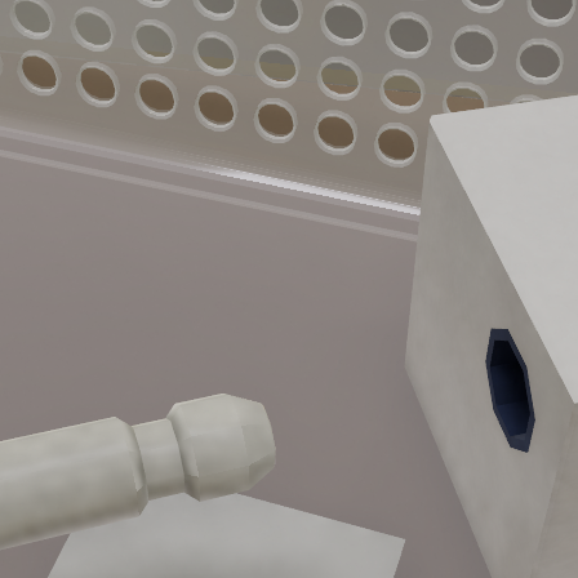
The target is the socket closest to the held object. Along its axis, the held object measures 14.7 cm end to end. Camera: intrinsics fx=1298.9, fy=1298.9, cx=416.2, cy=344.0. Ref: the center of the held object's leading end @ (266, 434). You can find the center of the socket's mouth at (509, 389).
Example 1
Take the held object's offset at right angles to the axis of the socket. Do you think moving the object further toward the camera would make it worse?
Yes

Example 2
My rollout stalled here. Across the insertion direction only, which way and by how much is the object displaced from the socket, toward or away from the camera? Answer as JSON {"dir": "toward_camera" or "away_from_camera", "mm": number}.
{"dir": "toward_camera", "mm": 5.6}
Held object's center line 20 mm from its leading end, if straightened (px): (106, 466)
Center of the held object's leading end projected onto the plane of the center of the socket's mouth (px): (521, 383)
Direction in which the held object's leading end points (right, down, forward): [0.93, -0.20, 0.31]

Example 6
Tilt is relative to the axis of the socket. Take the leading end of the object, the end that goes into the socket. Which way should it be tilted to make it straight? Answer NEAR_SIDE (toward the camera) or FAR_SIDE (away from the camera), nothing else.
NEAR_SIDE

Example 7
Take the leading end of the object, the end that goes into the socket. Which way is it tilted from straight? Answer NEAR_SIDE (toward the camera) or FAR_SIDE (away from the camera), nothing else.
FAR_SIDE
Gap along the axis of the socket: 34.7 mm

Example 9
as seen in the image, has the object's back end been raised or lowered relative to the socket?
it's been lowered.

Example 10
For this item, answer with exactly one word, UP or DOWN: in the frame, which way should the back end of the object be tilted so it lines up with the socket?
UP
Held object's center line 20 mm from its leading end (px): (107, 470)
